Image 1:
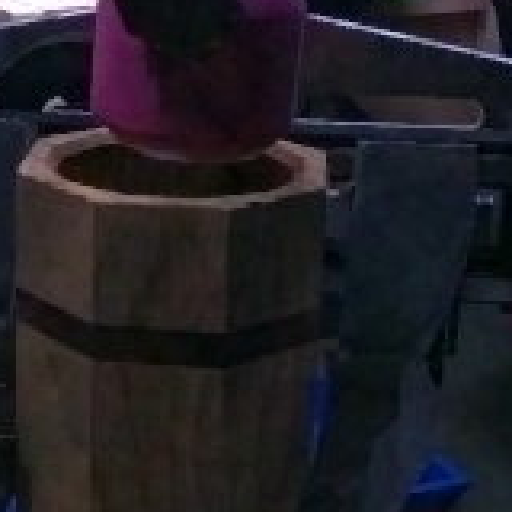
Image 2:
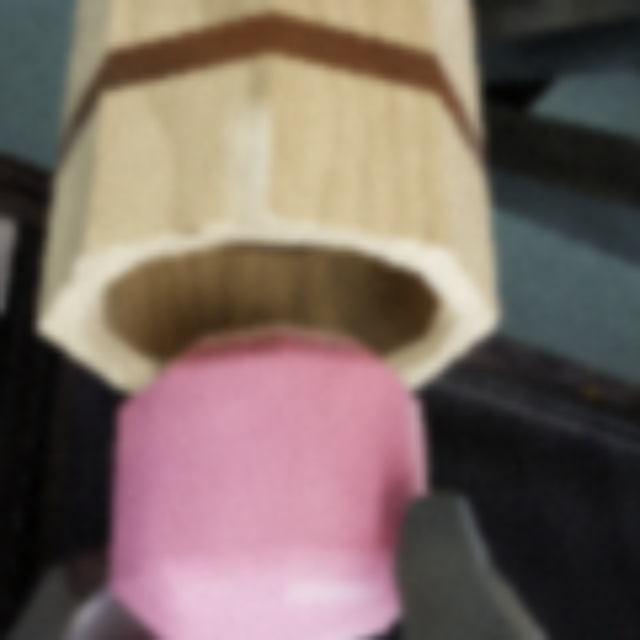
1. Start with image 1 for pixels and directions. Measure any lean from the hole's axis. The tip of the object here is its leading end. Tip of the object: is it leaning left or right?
Left.
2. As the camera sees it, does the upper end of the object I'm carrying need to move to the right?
No
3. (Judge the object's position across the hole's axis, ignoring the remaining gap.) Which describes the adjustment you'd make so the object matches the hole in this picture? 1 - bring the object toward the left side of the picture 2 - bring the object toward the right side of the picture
1
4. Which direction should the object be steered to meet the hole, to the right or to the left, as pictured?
It should be steered to the left.
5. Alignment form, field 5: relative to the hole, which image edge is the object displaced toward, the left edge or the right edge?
Right edge
